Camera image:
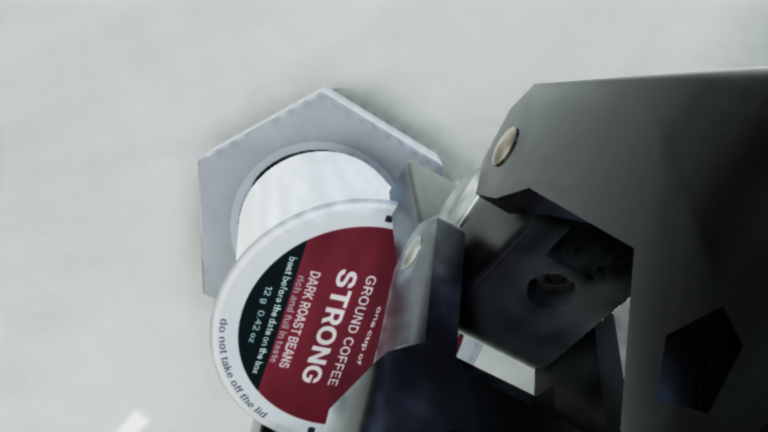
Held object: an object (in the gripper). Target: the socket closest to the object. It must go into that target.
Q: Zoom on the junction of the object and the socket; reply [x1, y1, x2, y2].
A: [170, 80, 490, 400]
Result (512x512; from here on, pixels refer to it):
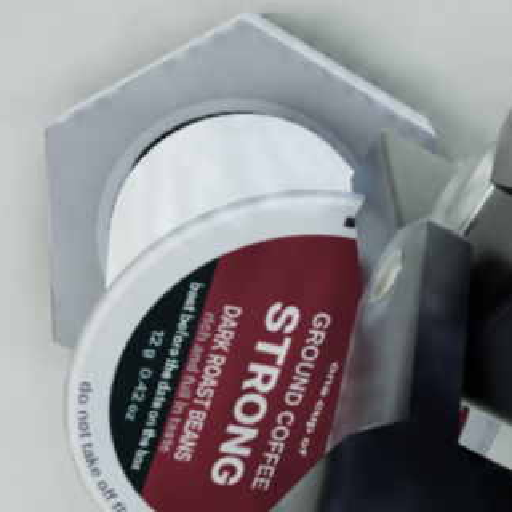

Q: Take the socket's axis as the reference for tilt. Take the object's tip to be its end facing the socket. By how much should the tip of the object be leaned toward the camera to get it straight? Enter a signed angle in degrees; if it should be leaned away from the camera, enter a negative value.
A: -7°

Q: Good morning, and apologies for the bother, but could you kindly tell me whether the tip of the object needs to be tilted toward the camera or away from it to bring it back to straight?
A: Away

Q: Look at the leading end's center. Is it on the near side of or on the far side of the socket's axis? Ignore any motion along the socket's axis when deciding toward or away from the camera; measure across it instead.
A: near side

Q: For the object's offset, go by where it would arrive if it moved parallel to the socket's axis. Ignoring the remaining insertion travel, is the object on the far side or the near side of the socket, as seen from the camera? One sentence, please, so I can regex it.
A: It is on the near side.
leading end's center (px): x=238, y=229
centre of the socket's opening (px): x=240, y=242
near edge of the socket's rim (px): x=271, y=114
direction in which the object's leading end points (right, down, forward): [-0.23, -0.42, 0.88]
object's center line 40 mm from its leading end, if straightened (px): x=214, y=323
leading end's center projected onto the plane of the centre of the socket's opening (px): x=241, y=218
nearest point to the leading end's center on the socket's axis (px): x=237, y=254
